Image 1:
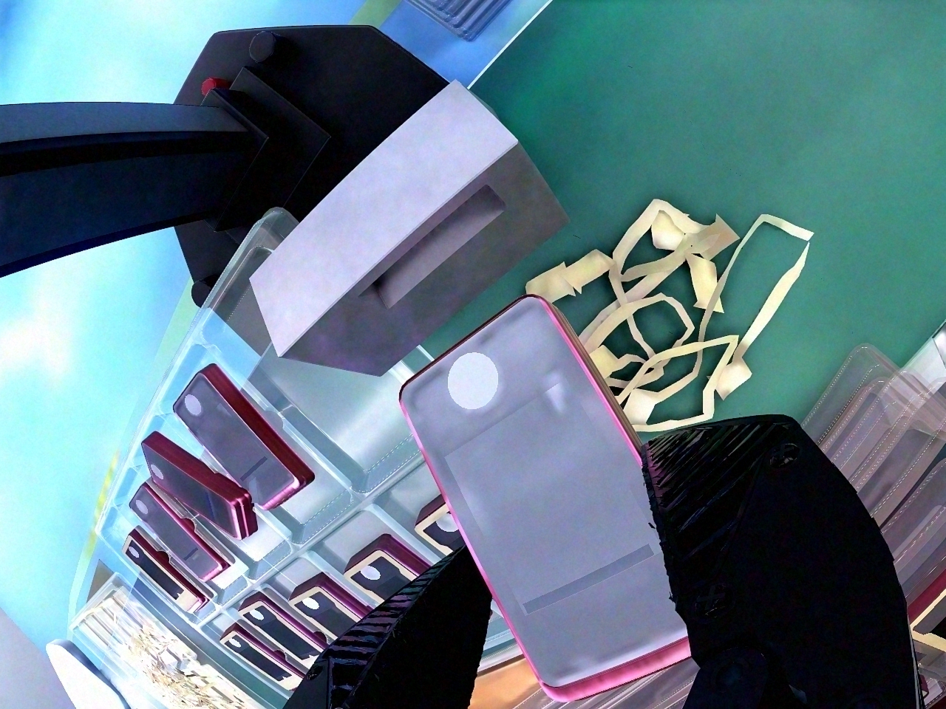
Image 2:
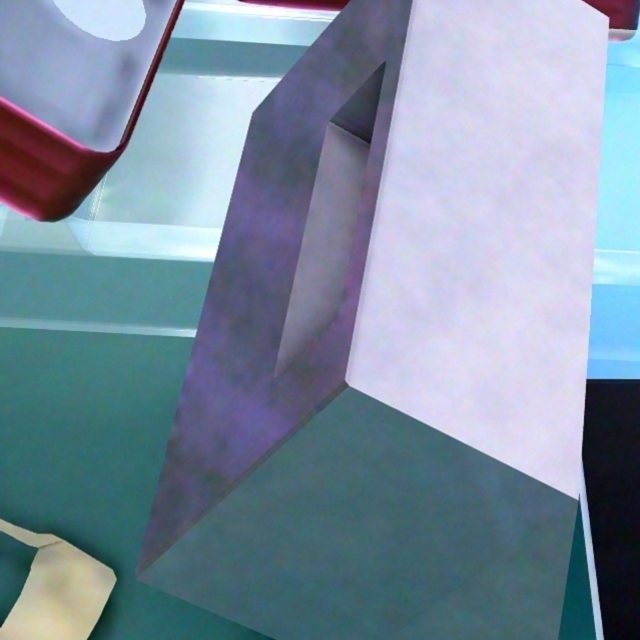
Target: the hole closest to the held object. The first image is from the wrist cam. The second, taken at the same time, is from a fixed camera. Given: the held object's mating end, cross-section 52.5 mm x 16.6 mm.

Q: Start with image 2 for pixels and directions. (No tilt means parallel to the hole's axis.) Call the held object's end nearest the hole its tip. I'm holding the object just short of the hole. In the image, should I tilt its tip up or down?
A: Up
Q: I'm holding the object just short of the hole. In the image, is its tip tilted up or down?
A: Down
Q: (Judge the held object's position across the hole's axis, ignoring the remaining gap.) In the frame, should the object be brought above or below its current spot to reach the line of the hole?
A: Below
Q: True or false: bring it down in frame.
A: True
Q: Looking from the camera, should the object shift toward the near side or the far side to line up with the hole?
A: Near side
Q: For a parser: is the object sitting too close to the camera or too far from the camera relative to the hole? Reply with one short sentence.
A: It is too far from the camera.
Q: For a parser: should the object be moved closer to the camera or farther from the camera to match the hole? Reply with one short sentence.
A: It should be moved closer to the camera.
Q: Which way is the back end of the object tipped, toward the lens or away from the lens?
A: Away from the lens
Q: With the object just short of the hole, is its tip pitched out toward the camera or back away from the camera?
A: Out toward the camera
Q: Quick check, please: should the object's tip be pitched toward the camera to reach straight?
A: No
